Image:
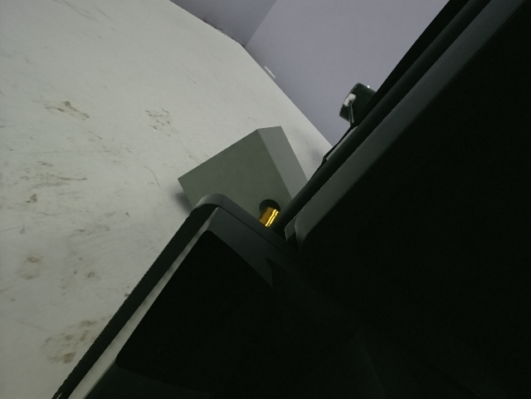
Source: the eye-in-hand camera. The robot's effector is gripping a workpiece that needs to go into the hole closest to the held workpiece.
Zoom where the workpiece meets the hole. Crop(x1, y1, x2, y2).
crop(240, 170, 340, 270)
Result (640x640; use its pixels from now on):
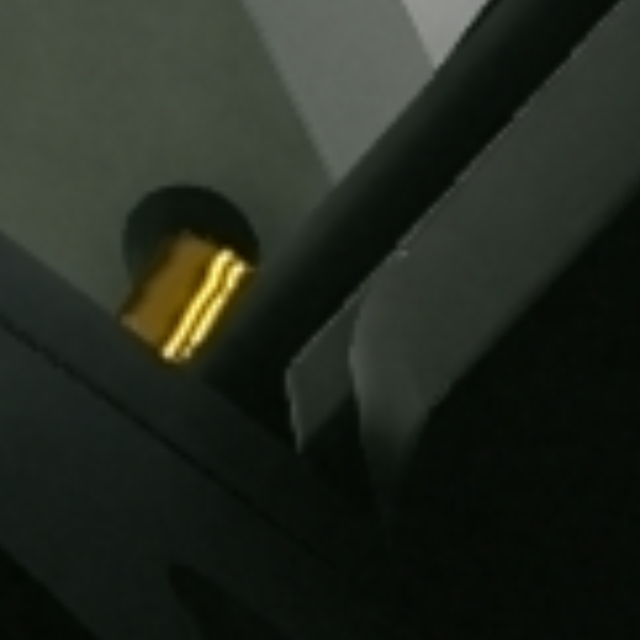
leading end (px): (215, 269)
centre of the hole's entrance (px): (191, 256)
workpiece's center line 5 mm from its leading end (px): (187, 316)
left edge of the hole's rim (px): (121, 246)
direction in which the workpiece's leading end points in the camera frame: [0.47, -0.75, 0.46]
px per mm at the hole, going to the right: 10.9
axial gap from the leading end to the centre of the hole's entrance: 2.7 mm
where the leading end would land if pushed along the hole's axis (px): (226, 258)

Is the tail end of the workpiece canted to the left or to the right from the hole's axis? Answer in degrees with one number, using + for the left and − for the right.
+11

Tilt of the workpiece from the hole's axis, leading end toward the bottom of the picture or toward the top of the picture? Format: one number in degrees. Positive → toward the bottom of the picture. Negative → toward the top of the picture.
-35

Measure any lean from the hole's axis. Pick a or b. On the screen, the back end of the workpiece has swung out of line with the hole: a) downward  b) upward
a
